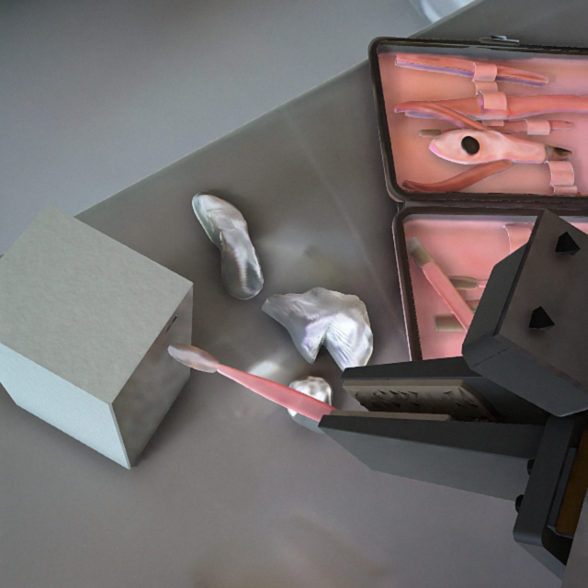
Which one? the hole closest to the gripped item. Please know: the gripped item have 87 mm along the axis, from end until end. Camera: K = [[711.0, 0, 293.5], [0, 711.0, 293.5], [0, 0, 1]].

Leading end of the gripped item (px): [168, 347]
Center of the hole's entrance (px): [171, 323]
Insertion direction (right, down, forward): [-0.88, -0.47, 0.09]
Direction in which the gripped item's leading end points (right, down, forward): [-0.92, -0.38, 0.01]
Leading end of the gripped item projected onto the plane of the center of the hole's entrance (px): [164, 344]
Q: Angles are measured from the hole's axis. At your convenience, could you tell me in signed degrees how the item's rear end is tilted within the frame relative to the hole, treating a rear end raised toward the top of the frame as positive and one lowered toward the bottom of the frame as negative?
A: +6°
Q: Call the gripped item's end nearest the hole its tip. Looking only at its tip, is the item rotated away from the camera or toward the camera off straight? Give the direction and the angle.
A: Toward the camera, 3°
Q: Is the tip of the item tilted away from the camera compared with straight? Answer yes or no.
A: no
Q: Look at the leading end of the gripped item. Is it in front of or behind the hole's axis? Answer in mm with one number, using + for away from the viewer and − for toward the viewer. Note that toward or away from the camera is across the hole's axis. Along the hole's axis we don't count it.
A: 5
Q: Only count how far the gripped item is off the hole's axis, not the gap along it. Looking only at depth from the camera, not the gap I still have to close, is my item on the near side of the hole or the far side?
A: It's on the far side.
